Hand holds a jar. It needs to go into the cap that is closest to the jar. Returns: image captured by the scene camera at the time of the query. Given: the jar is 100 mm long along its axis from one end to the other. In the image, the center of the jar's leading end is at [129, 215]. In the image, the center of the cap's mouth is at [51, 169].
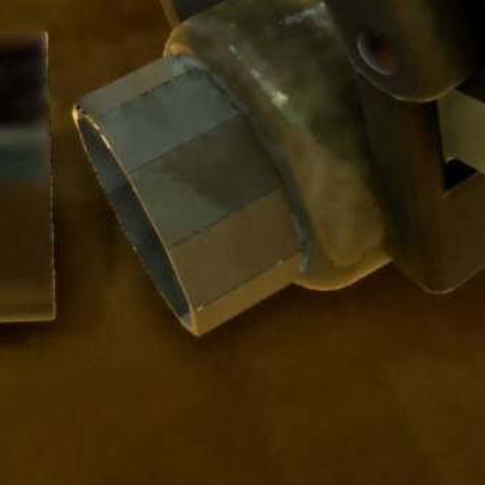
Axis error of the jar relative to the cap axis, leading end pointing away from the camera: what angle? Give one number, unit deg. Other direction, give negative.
-1
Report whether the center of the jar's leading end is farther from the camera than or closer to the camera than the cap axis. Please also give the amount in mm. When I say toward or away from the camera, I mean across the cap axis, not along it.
Can't tell exactly from this view: somewhere between 7 mm closer and 16 mm farther. A closer look or another angle would help.
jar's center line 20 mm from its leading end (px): [241, 154]
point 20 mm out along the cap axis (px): [177, 165]
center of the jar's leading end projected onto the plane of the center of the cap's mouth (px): [52, 218]
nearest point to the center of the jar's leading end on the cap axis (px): [124, 167]
